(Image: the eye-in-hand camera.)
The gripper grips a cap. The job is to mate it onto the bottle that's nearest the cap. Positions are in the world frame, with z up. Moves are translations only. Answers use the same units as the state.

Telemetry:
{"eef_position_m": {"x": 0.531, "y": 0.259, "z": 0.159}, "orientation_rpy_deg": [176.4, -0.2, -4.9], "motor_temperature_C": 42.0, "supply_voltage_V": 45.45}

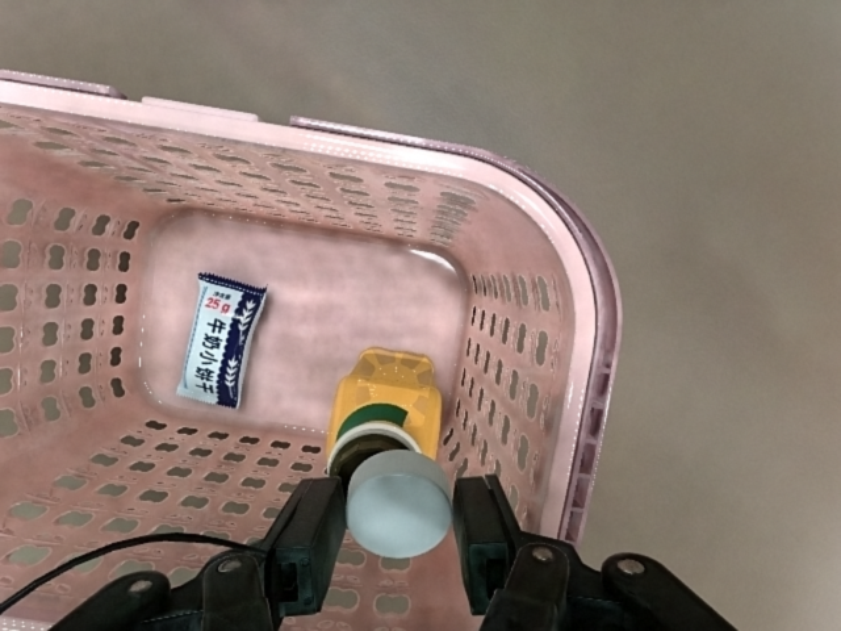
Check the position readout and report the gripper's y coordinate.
0.259
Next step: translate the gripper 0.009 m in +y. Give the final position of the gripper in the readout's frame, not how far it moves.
{"x": 0.531, "y": 0.268, "z": 0.159}
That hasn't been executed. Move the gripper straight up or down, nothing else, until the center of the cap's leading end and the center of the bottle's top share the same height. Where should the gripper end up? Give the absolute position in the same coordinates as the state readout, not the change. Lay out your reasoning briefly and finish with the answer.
Now at {"x": 0.531, "y": 0.259, "z": 0.159}
Move by {"x": 0.000, "y": 0.000, "z": -0.006}
x: 0.531 + 0.000 = 0.531
y: 0.259 + 0.000 = 0.259
z: 0.159 - 0.006 = 0.153
Answer: {"x": 0.531, "y": 0.259, "z": 0.153}
